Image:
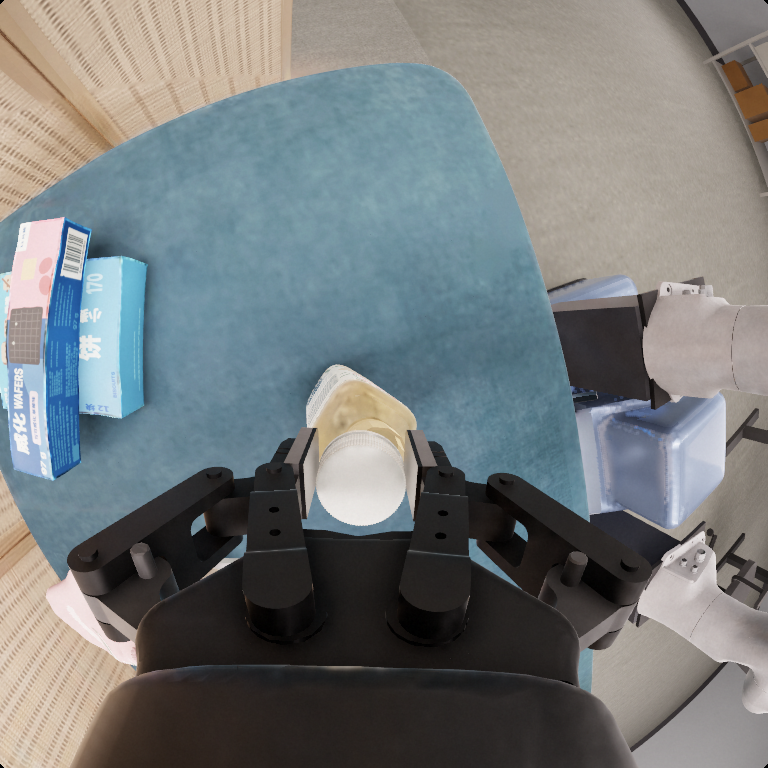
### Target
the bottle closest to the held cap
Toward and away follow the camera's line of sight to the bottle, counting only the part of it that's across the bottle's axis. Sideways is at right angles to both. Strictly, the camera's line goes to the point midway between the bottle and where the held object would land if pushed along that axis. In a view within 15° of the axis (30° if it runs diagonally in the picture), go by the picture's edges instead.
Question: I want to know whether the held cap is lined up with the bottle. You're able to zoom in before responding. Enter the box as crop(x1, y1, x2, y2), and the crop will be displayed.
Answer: crop(270, 370, 430, 530)
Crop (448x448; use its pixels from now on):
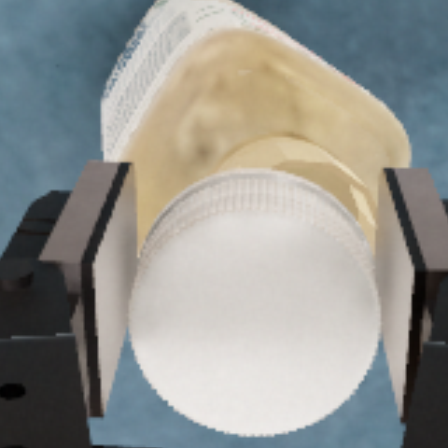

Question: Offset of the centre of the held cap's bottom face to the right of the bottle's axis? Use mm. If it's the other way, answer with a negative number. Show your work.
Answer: Leading end at (255, 282), bottle at (299, 244)
Gap along the axis ≈ 23.9 mm
Pushed straight on, it lands at (235, 237)
Its miss has a component of 53.7 px to the left
Scale that way ≈ 5.5 px/mm
Offset = 53.7 / 5.5 = 9.8 mm
So: -9.8

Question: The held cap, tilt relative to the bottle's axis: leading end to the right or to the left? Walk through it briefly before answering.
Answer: Leading end at (255, 282)
10 mm back along its center line: (254, 305)
If it were straight, that would be at (265, 305)
The difference has a component of 9.6 px to the left
At about 6.67 px/mm, that's 9.6 / 6.67 = 1.4 mm
Its back end leans asin(1.4 / 10) = 8° that way, so its leading end points to the right
So: right

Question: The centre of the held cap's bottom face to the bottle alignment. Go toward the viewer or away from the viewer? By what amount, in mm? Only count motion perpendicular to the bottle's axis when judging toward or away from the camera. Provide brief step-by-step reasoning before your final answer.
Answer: Leading end at (255, 282), bottle at (299, 244)
Gap along the axis ≈ 23.9 mm
Pushed straight on, it lands at (235, 237)
Its miss has a component of 36.3 px toward the viewer
Scale that way ≈ 5.16 px/mm
Offset = 36.3 / 5.16 = 7.0 mm
So: away, 7.0 mm

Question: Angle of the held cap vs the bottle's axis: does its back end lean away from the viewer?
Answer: no
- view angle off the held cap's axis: 20°
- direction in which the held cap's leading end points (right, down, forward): [-0.05, -0.12, 0.99]
